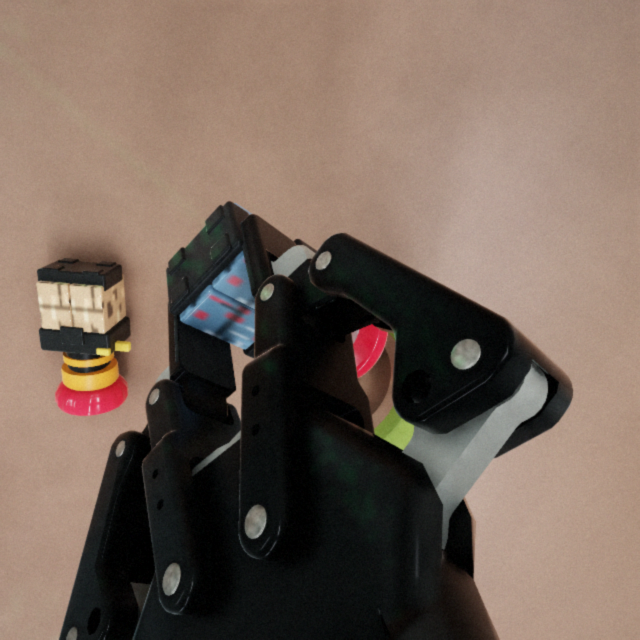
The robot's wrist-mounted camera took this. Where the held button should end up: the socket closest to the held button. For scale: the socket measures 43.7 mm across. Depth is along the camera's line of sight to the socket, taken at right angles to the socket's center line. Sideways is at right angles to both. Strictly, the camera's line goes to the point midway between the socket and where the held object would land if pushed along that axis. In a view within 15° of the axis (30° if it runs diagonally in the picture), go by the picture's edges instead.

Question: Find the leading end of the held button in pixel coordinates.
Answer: [354, 340]

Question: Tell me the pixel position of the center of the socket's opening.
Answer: [346, 378]

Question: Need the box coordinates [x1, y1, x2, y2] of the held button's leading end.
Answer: [321, 300, 390, 382]

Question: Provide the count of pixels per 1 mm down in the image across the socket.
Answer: 2.3

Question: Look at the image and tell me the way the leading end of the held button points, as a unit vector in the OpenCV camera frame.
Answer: [0.67, 0.37, 0.64]

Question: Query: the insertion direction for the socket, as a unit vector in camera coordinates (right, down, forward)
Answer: [0.58, 0.38, 0.72]

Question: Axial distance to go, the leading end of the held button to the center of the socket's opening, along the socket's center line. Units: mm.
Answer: 9.4 mm

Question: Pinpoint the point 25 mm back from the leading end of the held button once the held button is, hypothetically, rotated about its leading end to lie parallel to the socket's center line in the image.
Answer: [320, 318]

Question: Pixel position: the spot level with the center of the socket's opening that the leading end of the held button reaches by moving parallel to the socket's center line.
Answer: [365, 347]

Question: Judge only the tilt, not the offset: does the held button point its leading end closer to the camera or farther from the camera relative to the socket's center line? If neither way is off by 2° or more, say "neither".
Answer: Closer

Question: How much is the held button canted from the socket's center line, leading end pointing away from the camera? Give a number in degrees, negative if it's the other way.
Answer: -6.3

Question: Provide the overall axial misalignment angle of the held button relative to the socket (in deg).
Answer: 7.0
